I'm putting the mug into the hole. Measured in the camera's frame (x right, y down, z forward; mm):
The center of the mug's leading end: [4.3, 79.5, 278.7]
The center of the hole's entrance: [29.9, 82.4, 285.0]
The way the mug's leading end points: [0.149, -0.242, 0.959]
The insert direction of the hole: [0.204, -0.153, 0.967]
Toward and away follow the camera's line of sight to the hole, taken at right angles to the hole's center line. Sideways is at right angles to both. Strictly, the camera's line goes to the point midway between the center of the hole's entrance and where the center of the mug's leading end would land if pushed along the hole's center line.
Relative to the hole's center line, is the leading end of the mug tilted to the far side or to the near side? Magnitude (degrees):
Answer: 4° to the near side

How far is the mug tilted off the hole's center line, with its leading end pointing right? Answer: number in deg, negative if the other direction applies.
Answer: -4

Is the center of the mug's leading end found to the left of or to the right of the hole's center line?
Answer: Left
